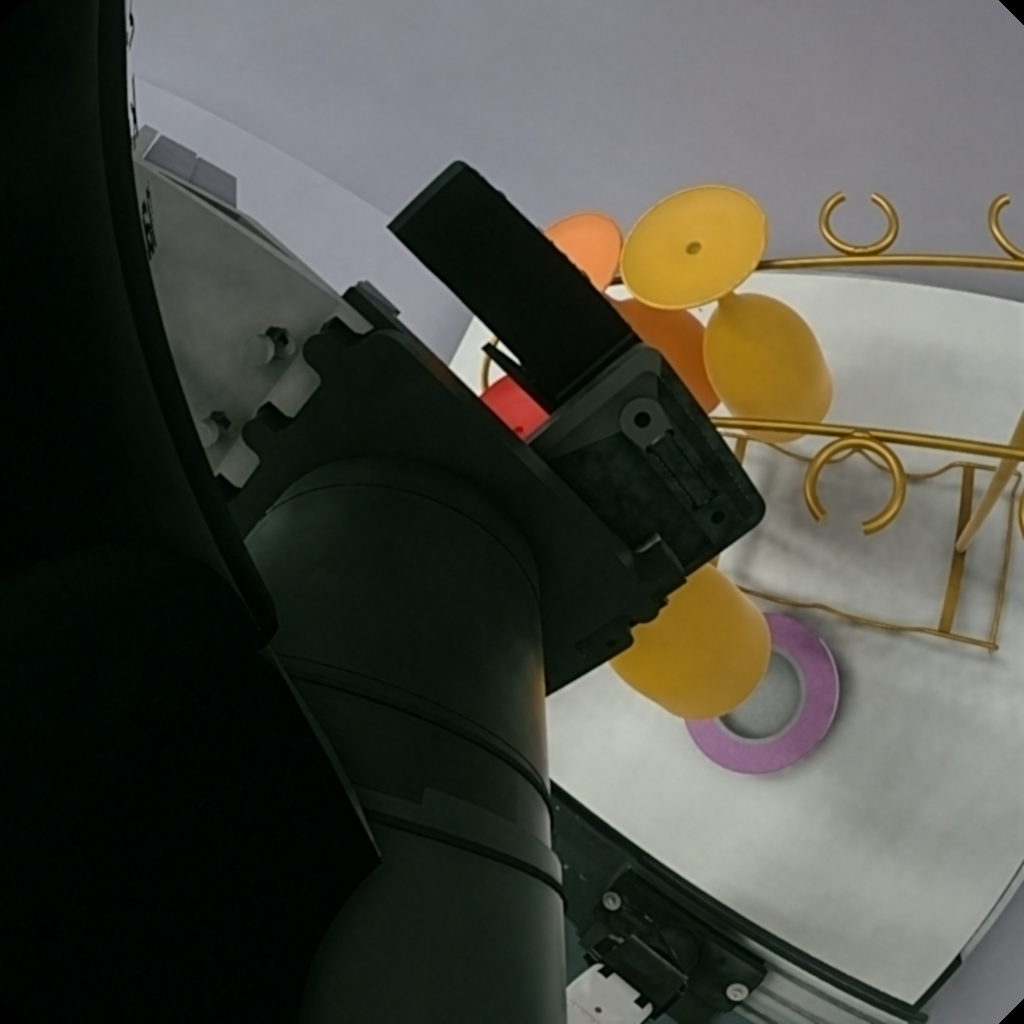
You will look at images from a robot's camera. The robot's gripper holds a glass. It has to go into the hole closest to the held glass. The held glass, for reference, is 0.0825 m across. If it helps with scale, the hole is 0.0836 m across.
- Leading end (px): (706, 653)
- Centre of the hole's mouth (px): (756, 693)
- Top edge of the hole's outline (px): (752, 648)
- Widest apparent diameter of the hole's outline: 92 px
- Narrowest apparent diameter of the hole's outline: 85 px
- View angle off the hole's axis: 13 deg
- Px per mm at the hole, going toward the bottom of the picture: 1.1
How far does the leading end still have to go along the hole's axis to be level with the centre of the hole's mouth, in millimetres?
Hard to tell from nearly end-on: about 136 to 183 mm. A side view would help.
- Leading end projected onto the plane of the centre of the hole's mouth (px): (764, 663)
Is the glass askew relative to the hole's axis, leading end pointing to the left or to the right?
Right
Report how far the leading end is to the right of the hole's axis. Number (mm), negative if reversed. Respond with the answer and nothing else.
10
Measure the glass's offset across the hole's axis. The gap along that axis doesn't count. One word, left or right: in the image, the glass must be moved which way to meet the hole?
left
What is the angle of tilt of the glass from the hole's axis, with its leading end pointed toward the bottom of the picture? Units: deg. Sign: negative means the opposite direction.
16
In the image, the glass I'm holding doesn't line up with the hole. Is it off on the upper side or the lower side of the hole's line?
upper
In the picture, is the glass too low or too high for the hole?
It's too high in the picture.
